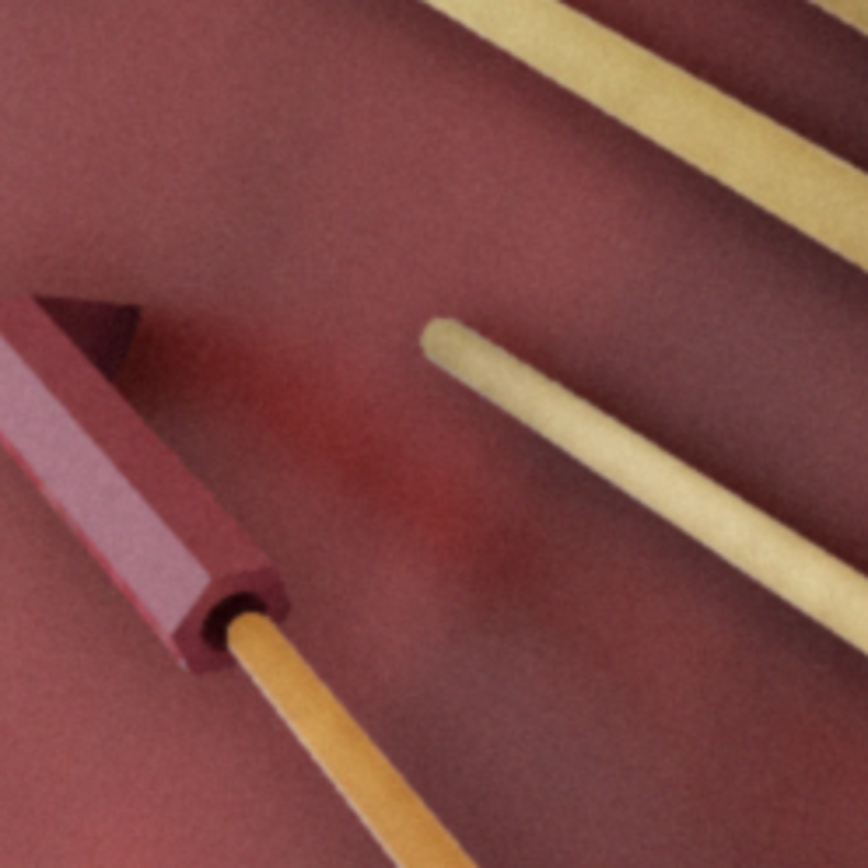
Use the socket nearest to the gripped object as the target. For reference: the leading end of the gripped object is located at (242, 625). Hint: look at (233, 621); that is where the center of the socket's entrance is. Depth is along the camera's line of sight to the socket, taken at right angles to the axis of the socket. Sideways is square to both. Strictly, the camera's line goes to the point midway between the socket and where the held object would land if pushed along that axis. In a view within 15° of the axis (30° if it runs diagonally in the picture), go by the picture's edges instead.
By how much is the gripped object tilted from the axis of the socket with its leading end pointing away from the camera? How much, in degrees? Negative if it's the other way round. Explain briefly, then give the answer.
Leading end at (242, 625)
20 mm back along its center line: (369, 783)
If it were straight, that would be at (369, 772)
The difference has a component of 8.7 px farther from the camera
At about 7.16 px/mm, that's 8.7 / 7.16 = 1.2 mm
Its rear end leans asin(1.2 / 20) = 3° that way, so its leading end points closer to the camera
Final answer: -3
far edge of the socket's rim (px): (248, 639)
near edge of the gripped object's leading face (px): (233, 614)
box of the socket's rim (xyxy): [200, 591, 264, 651]
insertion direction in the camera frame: [-0.45, -0.55, 0.71]
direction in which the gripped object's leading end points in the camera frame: [-0.45, -0.60, 0.66]
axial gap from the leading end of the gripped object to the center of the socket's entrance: 0.7 mm
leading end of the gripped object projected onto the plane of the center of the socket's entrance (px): (238, 621)
